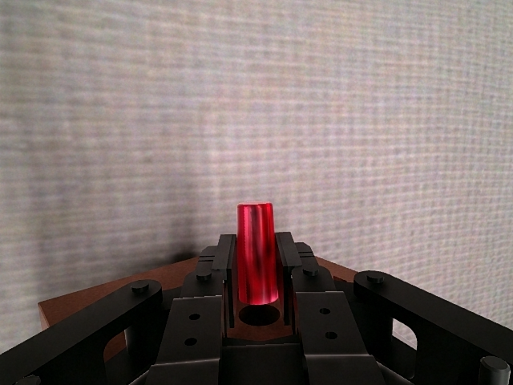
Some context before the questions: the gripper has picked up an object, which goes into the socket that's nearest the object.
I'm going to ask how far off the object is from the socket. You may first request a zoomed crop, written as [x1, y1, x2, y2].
[180, 170, 360, 350]
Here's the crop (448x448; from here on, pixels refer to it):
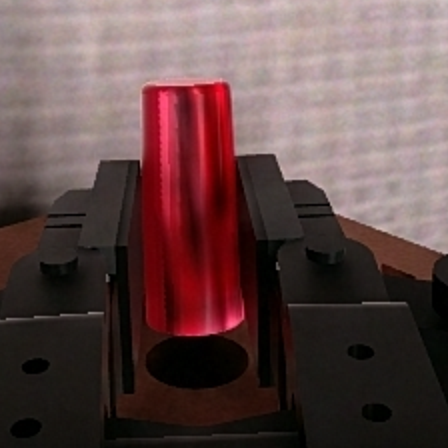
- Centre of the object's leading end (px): x=195, y=317
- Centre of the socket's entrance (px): x=196, y=359
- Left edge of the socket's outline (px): x=144, y=360
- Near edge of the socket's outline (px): x=197, y=389
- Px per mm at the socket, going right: 5.8
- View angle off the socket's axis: 60°
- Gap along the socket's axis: 6.8 mm
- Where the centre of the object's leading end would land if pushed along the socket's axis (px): x=195, y=353
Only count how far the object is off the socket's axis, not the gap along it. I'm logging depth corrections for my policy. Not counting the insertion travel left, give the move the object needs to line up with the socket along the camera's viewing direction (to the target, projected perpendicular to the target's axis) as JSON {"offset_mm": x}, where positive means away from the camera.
{"offset_mm": -2.2}
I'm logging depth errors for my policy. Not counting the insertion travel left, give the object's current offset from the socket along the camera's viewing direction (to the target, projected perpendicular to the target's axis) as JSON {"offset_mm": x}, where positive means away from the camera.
{"offset_mm": 2.2}
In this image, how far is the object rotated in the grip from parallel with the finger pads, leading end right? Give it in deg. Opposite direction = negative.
0
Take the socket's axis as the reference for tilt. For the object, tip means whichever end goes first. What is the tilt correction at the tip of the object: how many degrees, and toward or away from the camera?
7° away from the camera
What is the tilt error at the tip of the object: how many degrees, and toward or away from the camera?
7° toward the camera
